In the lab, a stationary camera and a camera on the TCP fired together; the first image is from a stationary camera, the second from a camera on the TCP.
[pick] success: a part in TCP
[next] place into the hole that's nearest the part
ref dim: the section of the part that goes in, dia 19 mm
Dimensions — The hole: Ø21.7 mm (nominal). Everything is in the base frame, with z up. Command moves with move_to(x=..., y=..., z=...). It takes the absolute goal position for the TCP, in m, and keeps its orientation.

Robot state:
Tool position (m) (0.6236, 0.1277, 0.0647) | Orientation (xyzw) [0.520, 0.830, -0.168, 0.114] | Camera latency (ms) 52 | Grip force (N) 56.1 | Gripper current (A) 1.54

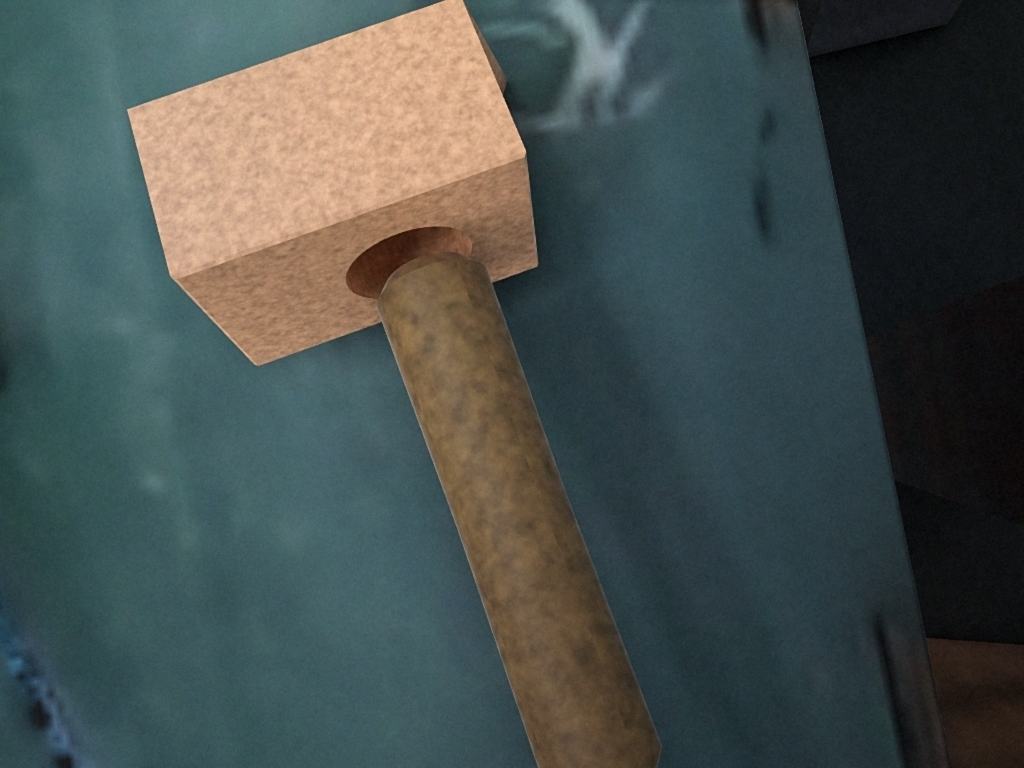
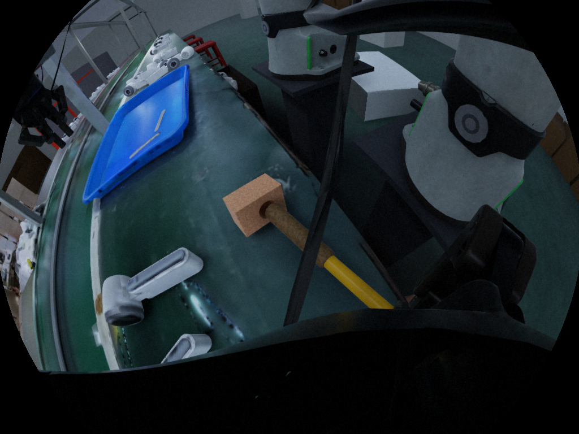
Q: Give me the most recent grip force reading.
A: 56.1 N
